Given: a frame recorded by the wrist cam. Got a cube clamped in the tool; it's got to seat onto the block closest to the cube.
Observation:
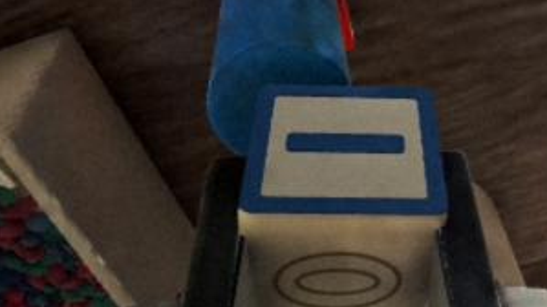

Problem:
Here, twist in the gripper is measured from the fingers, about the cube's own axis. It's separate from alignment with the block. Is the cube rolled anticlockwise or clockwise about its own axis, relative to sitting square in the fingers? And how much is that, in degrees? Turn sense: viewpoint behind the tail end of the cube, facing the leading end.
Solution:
5 degrees clockwise
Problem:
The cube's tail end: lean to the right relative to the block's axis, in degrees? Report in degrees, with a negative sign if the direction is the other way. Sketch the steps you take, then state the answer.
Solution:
Leading end at (341, 150)
20 mm back along its center line: (342, 234)
If it were straight, that would be at (350, 223)
The difference has a component of 8.1 px to the left
At about 6.18 px/mm, that's 8.1 / 6.18 = 1.3 mm
Its tail end leans asin(1.3 / 20) = 4° that way, so its leading end points to the right
Answer: -4
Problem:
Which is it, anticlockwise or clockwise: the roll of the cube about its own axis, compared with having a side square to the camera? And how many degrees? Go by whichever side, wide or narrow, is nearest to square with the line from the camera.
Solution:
4 degrees clockwise
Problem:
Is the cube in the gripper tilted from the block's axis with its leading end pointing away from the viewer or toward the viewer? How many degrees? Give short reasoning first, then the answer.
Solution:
If it were straight, the cube would be seen about 36° from end-on
It's seen about 43° from end-on
Its tail end leans 43 - 36 = 7° away from the viewer, so its leading end points toward the viewer
Answer: 7 degrees toward
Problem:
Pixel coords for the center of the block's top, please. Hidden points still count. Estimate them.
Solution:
(281, 109)
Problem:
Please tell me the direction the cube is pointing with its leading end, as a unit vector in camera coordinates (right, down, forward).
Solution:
[-0.04, -0.64, 0.77]
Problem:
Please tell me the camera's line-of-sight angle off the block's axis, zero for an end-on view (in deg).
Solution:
33
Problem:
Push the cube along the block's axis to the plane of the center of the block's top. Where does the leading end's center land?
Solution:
(335, 105)
